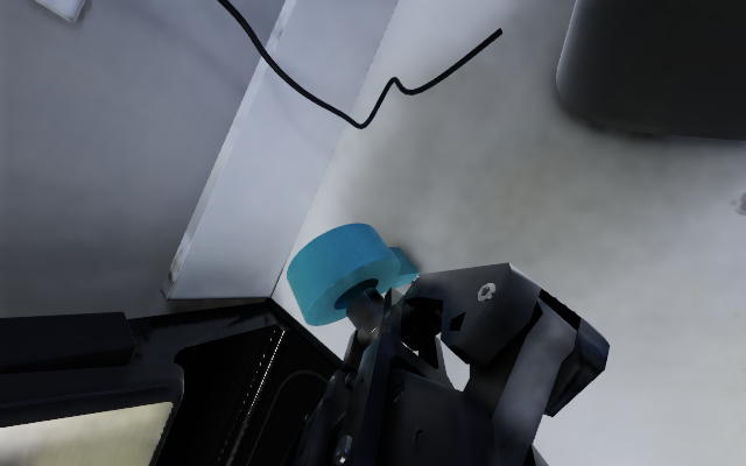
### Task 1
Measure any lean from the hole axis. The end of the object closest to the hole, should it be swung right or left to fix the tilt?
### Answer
It should be swung right.
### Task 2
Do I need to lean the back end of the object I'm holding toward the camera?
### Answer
No.
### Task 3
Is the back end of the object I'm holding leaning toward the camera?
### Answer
Yes.
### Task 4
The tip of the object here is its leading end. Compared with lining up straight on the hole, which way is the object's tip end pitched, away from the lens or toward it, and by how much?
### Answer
Away from the lens, 4.5°
